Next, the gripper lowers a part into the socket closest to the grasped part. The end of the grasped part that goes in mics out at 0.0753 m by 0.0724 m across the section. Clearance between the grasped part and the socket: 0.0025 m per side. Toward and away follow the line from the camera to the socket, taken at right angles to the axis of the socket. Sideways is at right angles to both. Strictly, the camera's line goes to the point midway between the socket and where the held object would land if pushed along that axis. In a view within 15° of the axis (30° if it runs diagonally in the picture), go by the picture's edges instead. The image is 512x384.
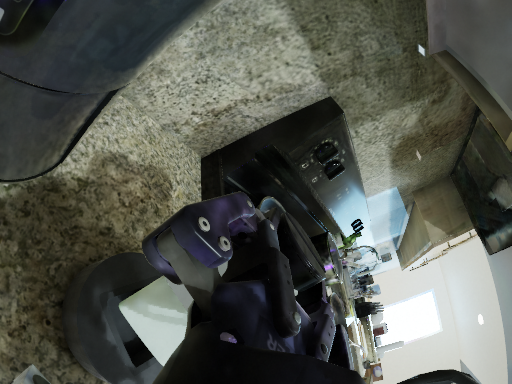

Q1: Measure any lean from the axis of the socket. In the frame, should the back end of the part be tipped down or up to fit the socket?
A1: down
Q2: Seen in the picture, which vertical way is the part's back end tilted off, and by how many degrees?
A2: Up, 15°
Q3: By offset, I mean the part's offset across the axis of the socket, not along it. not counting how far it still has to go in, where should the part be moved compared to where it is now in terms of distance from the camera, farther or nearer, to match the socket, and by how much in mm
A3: farther, 4.4 mm
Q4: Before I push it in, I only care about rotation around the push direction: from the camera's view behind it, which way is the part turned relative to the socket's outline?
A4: Counterclockwise
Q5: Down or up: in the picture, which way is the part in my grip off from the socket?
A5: up
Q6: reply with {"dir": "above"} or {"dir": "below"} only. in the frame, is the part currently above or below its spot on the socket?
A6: {"dir": "above"}
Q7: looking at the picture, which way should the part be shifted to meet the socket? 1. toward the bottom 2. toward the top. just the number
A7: 1
